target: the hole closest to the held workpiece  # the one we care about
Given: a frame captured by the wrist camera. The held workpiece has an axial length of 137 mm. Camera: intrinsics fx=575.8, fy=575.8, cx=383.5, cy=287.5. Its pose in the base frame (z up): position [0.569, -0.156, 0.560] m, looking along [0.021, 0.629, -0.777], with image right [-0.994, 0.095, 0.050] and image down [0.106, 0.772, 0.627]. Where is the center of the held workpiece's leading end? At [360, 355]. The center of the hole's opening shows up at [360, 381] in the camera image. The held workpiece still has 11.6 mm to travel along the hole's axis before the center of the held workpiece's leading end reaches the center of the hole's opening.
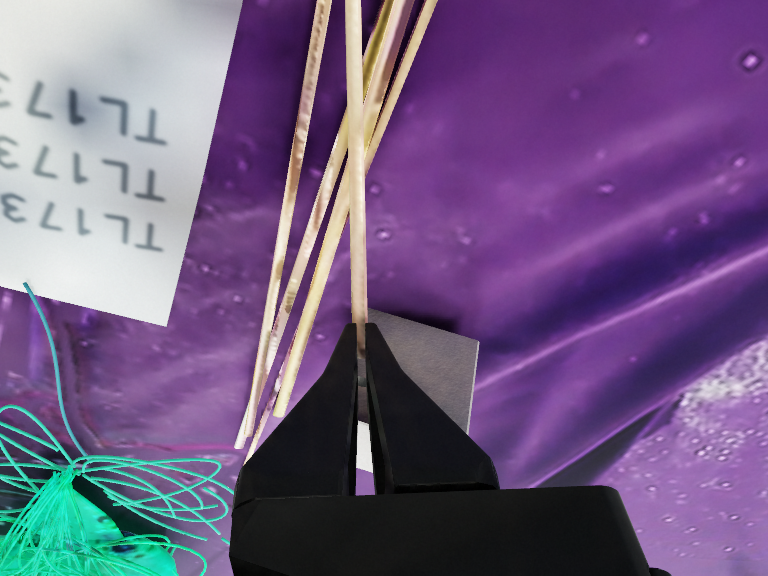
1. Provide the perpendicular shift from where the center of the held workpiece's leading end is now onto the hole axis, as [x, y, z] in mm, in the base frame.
[-2.1, 0.6, 0.3]
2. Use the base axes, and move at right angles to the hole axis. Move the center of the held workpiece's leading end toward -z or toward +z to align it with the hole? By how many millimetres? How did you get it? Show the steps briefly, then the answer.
Move to the right ≈ 2.2 mm, along [-0.94, 0.28, 0.20]
Move away from the viewer ≈ 0.1 mm, along [-0.19, 0.06, -0.98]
z: 2.2 × 0.2 + 0.1 × -0.98 = 0.3 mm
Answer: 0.3 mm +z
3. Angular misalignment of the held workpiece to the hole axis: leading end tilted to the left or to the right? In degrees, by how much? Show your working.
Leading end at [360, 355]
50 mm back along its center line: [357, 217]
If it were straight, that would be at [392, 225]
The difference has a component of 36.6 px to the left
At about 3.71 px/mm, that's 36.6 / 3.71 = 9.9 mm
Its rear end leans asin(9.9 / 50) = 11° that way, so its leading end points to the right
Answer: 11° right
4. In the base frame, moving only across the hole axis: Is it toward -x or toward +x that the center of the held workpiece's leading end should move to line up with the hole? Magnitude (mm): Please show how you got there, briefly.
Move to the right ≈ 2.2 mm, along [-0.94, 0.28, 0.20]
Move away from the viewer ≈ 0.1 mm, along [-0.19, 0.06, -0.98]
x: 2.2 × -0.94 + 0.1 × -0.19 = -2.1 mm
Answer: 2.1 mm -x
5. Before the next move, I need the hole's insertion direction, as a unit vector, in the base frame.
[0.29, 0.96, 0.00]
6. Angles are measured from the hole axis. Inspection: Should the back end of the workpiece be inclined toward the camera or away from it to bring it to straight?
The back end should be inclined 2° toward the camera.
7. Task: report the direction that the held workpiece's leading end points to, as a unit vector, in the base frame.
[0.11, 0.99, 0.07]
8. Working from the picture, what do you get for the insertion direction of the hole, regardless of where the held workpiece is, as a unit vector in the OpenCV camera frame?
[-0.20, 0.77, 0.61]
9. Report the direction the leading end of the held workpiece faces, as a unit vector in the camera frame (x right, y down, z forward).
[-0.01, 0.82, 0.57]
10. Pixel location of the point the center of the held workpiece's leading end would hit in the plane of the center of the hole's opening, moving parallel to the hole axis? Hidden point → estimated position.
[354, 380]
